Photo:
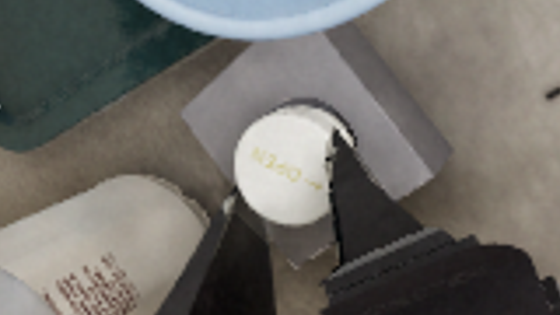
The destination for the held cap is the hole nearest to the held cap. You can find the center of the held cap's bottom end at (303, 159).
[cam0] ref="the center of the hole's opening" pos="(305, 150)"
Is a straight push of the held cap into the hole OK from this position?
Not yet. Tilt the held cap's tail end 6° left and 3° down in the image, pivoting on its leading end. Move the held cap 3.2 mm left and 0.5 mm down in the image. Then slide it straight in.
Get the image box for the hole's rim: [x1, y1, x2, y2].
[257, 97, 357, 202]
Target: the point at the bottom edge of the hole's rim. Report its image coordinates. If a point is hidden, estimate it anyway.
(304, 201)
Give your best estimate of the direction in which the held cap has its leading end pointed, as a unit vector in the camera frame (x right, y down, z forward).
[0.35, -0.20, 0.91]
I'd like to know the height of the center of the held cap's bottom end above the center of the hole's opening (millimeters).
10.1 mm
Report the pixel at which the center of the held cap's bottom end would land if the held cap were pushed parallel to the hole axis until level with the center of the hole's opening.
(316, 150)
